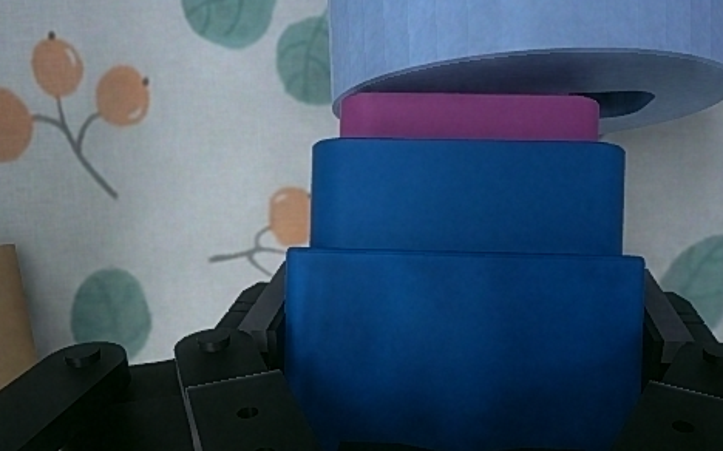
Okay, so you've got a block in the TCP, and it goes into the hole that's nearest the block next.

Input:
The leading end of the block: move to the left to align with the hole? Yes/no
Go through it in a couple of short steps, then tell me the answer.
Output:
Leading end at (468, 110), hole at (527, 109)
Gap along the axis ≈ 5.0 mm
Pushed straight in, it lands at (467, 88)
Its miss has a component of 59.2 px to the left
Scale that way ≈ 3.98 px/mm
Offset = 59.2 / 3.98 = 14.9 mm
=> no
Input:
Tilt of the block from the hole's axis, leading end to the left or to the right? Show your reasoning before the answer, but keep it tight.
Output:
Leading end at (468, 110)
50 mm back along its center line: (461, 322)
If it were straight, that would be at (474, 321)
The difference has a component of 12.5 px to the left
At about 4.21 px/mm, that's 12.5 / 4.21 = 3.0 mm
Its back end leans asin(3.0 / 50) = 3° that way, so its leading end points to the right
=> right
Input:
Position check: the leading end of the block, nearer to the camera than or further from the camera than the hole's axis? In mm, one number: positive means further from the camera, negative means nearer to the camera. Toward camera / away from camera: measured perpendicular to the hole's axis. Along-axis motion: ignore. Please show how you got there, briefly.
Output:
Leading end at (468, 110), hole at (527, 109)
Gap along the axis ≈ 5.0 mm
Pushed straight in, it lands at (467, 88)
Its miss has a component of 24.4 px nearer to the camera
Scale that way ≈ 0.9 px/mm
Offset = 24.4 / 0.9 = 27.1 mm
=> -27.1
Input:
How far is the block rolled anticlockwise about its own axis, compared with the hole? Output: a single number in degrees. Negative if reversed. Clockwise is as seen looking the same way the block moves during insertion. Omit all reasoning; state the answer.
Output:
1
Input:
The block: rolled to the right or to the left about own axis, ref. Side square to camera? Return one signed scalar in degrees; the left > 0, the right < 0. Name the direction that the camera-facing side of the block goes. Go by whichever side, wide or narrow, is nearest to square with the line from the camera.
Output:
0
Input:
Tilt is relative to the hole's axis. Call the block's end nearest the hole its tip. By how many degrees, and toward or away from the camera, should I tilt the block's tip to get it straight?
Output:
4 degrees, toward the camera.
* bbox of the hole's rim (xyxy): [408, 91, 655, 124]
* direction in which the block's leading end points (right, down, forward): [0.03, -1.00, 0.00]
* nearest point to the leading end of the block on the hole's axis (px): (528, 128)
